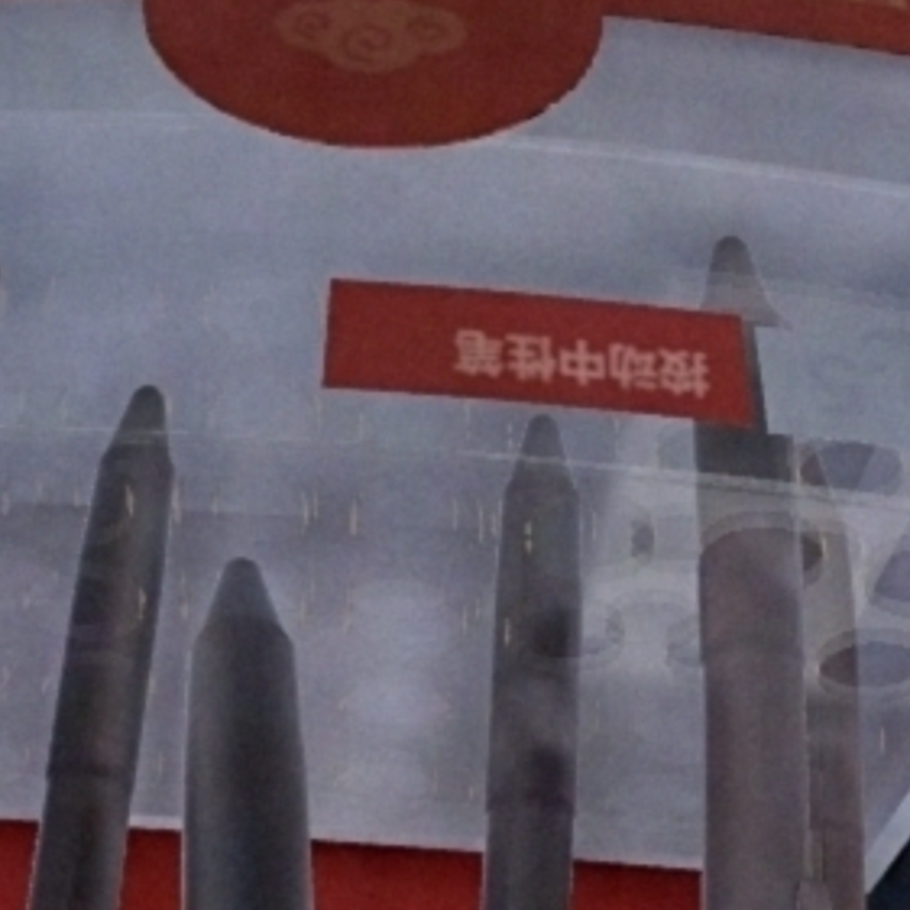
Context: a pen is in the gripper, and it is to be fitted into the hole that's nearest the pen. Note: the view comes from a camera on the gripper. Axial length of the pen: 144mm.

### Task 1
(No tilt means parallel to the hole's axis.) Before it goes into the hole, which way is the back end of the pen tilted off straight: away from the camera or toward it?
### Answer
The back end is tilted 14° toward the camera.
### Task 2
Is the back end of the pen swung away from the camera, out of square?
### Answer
No
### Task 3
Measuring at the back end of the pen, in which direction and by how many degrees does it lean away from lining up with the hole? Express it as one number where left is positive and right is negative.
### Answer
-5°
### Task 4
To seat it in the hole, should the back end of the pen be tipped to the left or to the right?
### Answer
left
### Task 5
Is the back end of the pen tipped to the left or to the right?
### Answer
right
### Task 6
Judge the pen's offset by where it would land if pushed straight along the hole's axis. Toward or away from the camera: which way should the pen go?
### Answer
Toward the camera
